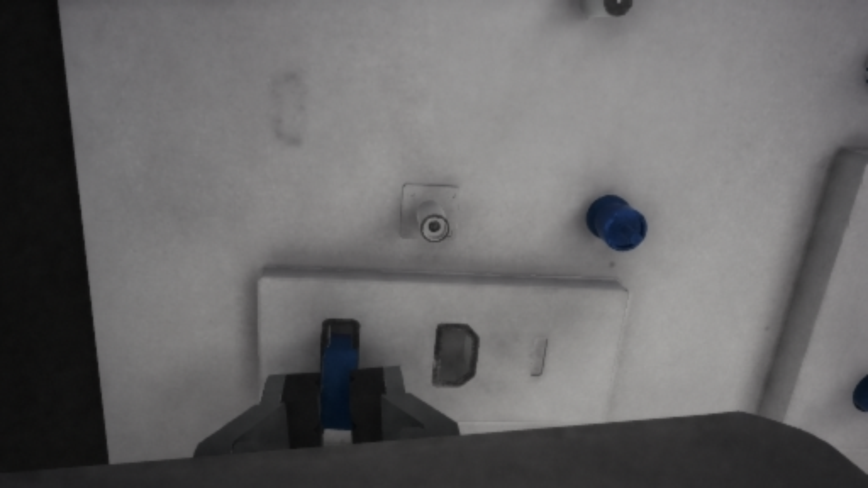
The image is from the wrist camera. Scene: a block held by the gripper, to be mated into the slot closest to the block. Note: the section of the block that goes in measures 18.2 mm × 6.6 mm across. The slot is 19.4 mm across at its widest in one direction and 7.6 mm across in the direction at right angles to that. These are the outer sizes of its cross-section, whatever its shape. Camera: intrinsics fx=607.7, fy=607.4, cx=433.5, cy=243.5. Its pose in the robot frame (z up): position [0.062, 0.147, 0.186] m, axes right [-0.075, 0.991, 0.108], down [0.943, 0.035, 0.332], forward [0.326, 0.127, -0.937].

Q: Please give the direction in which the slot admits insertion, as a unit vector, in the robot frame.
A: [0.00, 0.00, -1.00]
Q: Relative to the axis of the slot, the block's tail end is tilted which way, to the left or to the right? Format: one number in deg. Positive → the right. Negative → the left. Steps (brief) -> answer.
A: Leading end at (337, 357)
20 mm back along its center line: (336, 399)
If it were straight, that would be at (335, 393)
The difference has a component of 2.1 px to the right
At about 3.6 px/mm, that's 2.1 / 3.6 = 0.6 mm
Its tail end leans asin(0.6 / 20) = 2° that way, so its leading end points to the left
=> +2
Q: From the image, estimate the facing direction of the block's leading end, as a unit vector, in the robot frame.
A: [-0.09, -0.03, -1.00]
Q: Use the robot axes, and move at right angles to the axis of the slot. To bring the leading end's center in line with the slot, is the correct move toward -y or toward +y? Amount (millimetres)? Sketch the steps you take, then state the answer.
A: Move to the right ≈ 0.5 mm, along [0.04, 1.00, 0.00]
Move away from the viewer ≈ -0.2 mm, along [1.00, -0.04, 0.00]
y: 0.5 × 1.0 + -0.2 × -0.04 = 0.5 mm
=> +y, 0.5 mm
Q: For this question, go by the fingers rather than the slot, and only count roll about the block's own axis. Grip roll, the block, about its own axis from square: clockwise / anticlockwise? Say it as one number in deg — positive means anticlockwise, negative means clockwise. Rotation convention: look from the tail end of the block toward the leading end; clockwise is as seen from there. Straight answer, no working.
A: -9
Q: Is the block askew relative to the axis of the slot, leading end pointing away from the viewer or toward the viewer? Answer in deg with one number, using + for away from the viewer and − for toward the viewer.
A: -5
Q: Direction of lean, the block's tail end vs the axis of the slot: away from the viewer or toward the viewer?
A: away
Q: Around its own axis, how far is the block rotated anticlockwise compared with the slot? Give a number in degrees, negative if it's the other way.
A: -5
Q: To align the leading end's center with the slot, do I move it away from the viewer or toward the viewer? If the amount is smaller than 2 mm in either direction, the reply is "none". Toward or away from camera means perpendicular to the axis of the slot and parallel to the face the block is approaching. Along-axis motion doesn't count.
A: none
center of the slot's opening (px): (339, 353)
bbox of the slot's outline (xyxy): [327, 325, 352, 380]
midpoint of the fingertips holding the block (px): (337, 389)
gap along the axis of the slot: 2.4 mm
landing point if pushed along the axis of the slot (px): (338, 353)
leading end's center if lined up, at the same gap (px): (339, 357)
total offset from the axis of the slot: 0.5 mm
